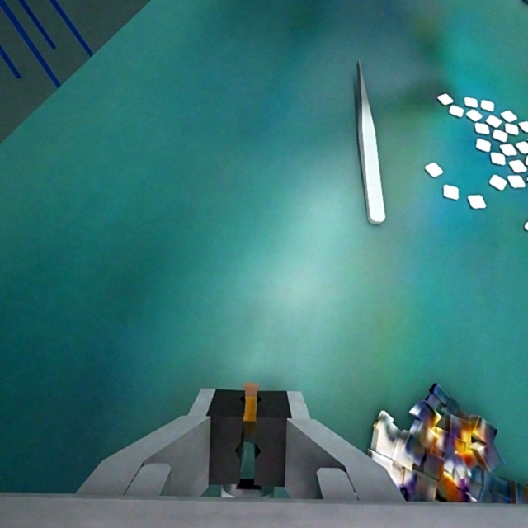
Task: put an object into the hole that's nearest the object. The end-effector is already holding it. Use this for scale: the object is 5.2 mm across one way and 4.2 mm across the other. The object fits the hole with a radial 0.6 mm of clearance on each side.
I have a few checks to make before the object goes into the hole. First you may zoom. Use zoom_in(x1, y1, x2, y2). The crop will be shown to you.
zoom_in(150, 350, 320, 520)
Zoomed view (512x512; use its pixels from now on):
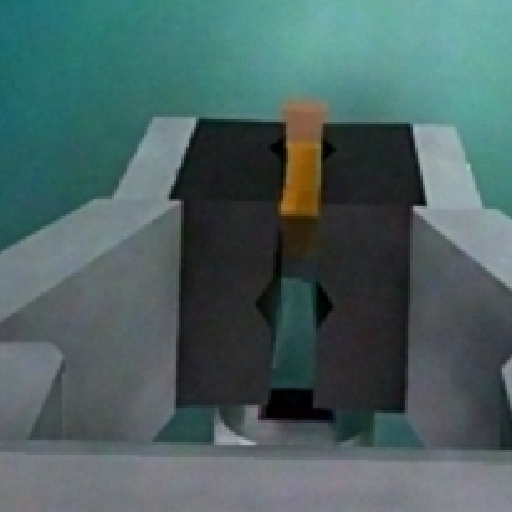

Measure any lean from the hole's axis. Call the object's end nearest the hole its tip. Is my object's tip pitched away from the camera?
Yes.

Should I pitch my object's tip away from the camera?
No.

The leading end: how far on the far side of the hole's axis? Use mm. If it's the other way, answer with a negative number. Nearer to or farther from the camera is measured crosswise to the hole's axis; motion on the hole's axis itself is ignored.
0.2

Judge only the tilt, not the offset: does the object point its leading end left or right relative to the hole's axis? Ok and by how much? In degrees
1° right
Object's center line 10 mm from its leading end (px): (302, 174)
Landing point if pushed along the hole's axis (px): (293, 402)
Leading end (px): (300, 263)
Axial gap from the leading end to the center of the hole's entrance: 12.1 mm
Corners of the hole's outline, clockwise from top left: (266, 389), (327, 390), (328, 418), (264, 418)
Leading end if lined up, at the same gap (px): (303, 264)
